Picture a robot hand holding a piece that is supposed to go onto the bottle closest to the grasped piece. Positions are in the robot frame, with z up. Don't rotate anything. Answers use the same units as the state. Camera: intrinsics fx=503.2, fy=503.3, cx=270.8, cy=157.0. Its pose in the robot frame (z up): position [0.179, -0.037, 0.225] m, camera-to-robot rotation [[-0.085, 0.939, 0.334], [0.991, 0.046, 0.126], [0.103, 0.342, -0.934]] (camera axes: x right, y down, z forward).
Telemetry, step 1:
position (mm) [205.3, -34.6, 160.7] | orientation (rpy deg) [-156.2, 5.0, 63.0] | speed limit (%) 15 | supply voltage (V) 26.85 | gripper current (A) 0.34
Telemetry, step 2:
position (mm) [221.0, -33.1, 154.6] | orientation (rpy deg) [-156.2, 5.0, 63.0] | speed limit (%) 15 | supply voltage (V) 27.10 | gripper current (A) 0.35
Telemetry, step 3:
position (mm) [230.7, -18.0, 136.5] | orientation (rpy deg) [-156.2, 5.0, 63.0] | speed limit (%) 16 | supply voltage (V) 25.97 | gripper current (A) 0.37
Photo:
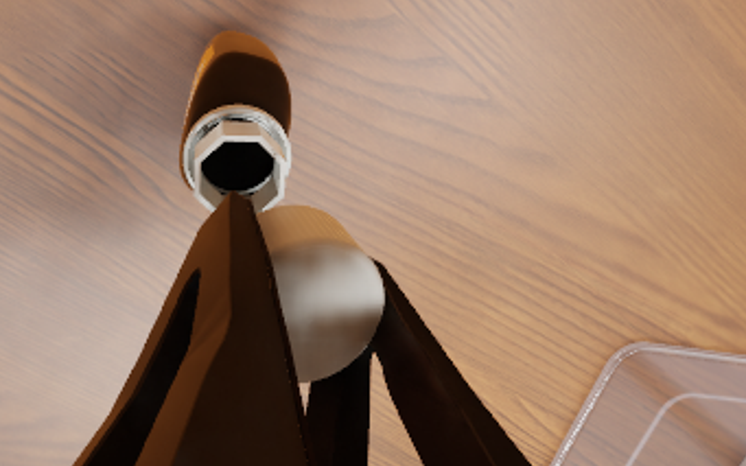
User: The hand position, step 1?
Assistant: [205.3, -34.6, 160.7]
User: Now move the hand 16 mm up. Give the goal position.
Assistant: [230.7, -18.0, 152.5]
